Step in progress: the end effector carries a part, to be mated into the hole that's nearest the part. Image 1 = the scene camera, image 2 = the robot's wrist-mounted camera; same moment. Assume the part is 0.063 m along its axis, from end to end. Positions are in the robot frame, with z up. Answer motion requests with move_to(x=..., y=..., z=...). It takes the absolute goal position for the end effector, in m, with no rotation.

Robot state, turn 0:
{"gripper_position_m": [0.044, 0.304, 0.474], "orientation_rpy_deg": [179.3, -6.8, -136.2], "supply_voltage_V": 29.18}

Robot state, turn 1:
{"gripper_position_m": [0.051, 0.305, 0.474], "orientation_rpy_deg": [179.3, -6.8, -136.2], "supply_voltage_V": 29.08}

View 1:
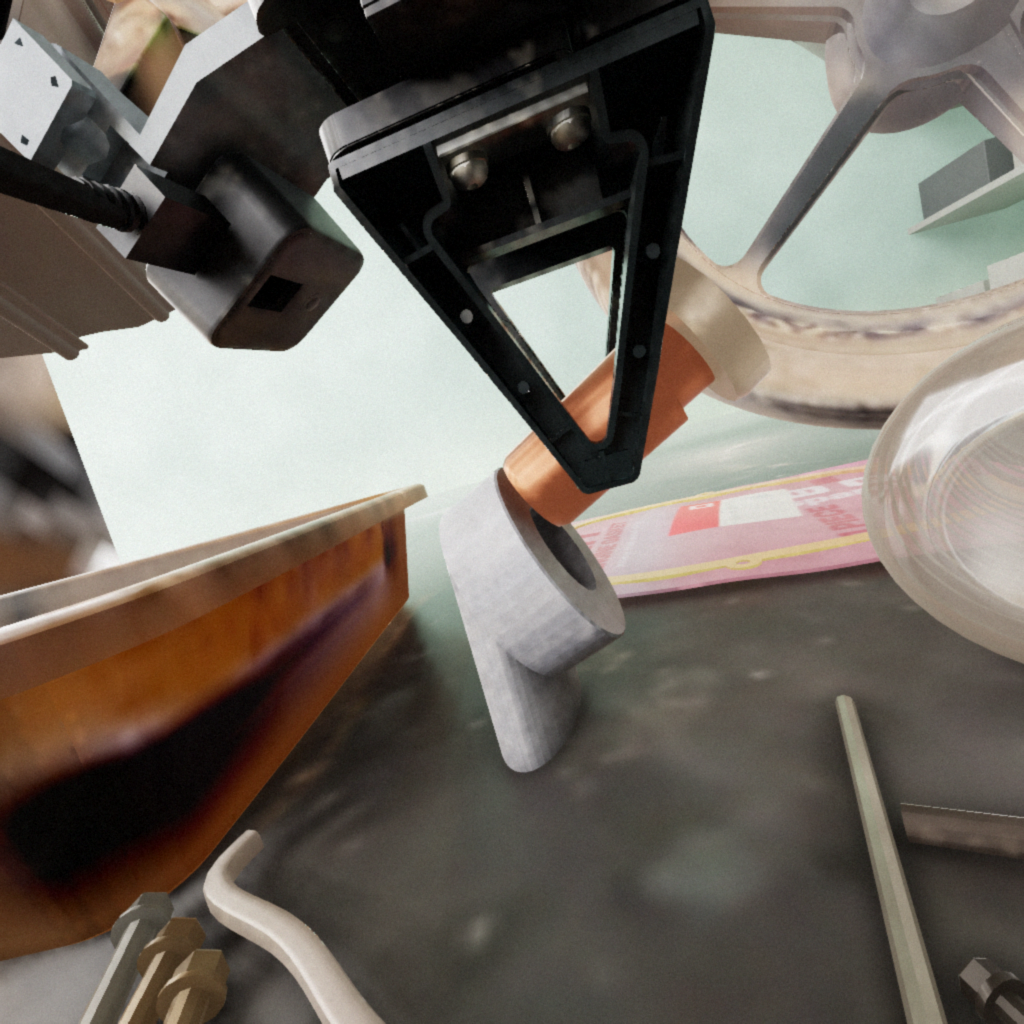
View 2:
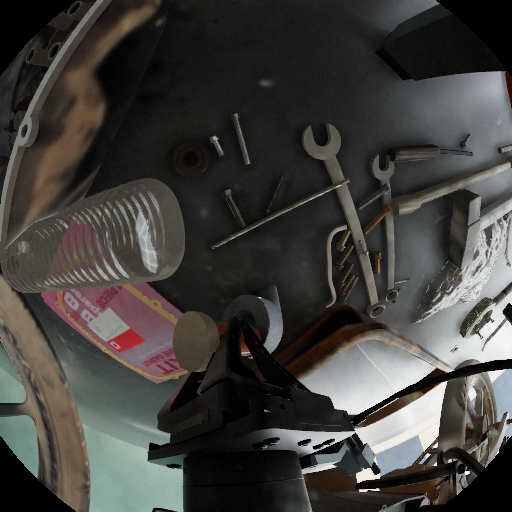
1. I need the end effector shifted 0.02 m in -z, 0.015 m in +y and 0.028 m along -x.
move_to(x=0.023, y=0.320, z=0.454)
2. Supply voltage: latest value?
29.08 V
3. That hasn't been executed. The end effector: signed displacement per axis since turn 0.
[0.007, 0.001, 0.000]
